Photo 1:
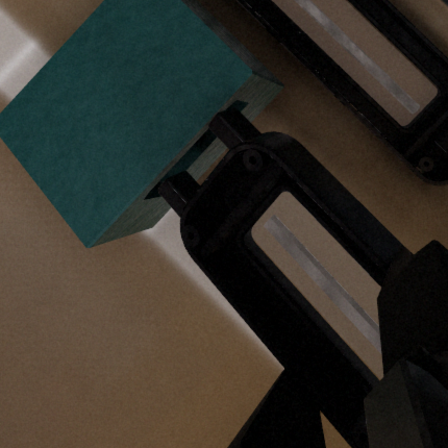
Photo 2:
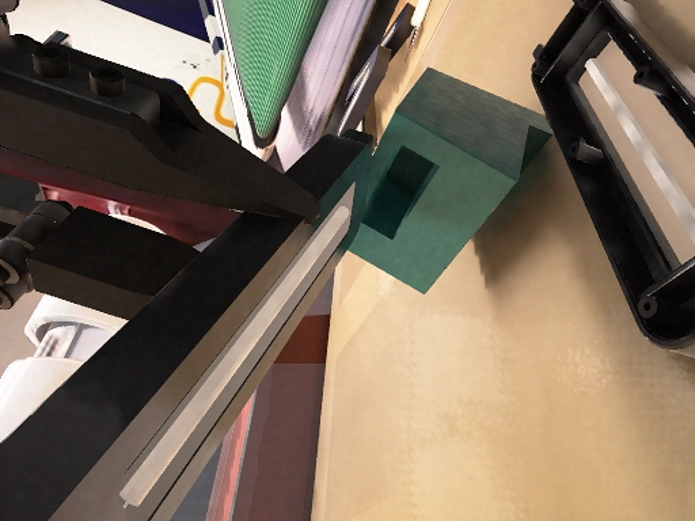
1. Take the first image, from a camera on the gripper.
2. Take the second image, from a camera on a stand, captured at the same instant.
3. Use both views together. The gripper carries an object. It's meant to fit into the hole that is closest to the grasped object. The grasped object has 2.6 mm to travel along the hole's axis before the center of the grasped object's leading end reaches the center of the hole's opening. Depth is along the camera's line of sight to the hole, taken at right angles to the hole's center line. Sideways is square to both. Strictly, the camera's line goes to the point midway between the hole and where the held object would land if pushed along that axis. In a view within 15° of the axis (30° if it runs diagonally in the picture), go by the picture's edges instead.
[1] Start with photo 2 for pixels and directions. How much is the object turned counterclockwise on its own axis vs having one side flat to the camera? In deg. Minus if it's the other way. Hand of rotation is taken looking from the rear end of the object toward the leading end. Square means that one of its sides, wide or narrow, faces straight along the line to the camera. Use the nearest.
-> 27.7
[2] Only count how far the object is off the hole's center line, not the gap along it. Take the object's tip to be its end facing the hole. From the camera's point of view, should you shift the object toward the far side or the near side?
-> The far side
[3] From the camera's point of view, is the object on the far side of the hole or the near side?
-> The near side
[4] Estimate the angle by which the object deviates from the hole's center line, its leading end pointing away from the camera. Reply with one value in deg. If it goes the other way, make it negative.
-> 0.4
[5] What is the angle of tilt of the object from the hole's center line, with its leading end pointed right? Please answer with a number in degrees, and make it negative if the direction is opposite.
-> 1.4
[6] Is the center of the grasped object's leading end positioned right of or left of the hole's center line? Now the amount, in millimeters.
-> left, 14.6 mm
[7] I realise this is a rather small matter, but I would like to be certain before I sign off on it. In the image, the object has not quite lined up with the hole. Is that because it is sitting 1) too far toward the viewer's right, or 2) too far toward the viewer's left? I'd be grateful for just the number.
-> 2
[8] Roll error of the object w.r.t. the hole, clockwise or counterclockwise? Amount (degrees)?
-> counterclockwise, 16.5 deg
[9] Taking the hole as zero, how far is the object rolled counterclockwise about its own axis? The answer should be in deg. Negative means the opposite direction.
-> 16.5
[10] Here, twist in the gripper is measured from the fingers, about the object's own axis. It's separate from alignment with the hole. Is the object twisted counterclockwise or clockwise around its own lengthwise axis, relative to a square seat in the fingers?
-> counterclockwise
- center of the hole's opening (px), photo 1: (197, 149)
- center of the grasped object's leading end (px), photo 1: (195, 148)
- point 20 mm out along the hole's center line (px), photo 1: (255, 213)
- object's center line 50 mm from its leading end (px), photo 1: (369, 337)
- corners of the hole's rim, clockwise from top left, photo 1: (235, 99), (249, 102), (162, 196), (141, 200)
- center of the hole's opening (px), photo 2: (395, 195)
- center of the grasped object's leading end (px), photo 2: (356, 167)
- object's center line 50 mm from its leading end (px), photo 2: (277, 265)
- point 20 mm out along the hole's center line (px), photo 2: (375, 230)
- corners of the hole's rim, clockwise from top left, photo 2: (399, 142), (440, 166), (392, 240), (357, 220)
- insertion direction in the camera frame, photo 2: [0.35, -0.60, 0.72]
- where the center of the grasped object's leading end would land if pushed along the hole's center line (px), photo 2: (359, 163)
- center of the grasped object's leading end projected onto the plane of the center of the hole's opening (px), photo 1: (187, 139)
